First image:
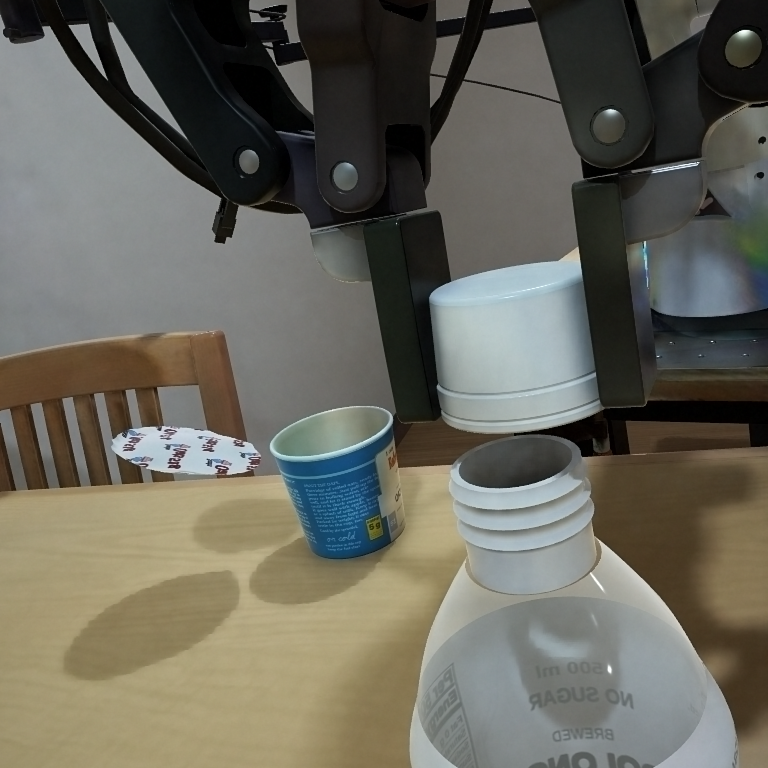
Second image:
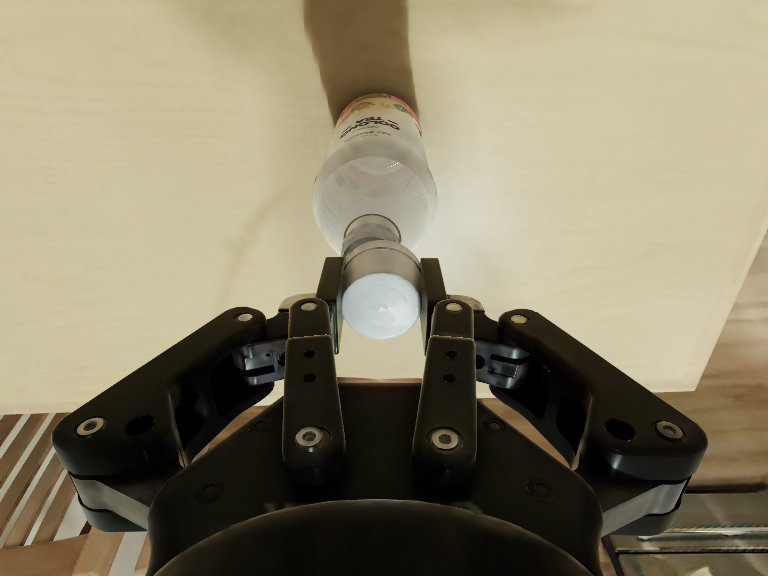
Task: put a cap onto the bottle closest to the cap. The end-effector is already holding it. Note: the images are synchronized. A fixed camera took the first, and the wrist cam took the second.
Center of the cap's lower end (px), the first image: [529, 401]
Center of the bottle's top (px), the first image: [514, 461]
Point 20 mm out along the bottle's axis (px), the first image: [496, 363]
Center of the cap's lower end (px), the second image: [381, 276]
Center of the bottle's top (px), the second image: [371, 263]
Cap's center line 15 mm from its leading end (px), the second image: [381, 296]
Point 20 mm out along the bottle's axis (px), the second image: [369, 289]
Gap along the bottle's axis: 11.9 mm
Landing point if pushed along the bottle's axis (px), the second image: [382, 262]
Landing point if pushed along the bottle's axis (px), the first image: [539, 459]

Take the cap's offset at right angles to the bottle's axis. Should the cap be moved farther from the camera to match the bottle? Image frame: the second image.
Yes

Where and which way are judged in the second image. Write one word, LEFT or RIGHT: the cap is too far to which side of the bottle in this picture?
RIGHT

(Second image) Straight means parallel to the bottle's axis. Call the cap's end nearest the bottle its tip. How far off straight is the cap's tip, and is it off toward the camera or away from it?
3°, away from the camera

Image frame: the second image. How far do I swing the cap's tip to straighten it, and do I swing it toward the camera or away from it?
3°, toward the camera

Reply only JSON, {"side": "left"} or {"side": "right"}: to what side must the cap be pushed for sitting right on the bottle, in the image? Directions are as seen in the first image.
{"side": "left"}

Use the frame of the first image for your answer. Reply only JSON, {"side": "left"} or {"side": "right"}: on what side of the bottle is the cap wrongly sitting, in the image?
{"side": "right"}
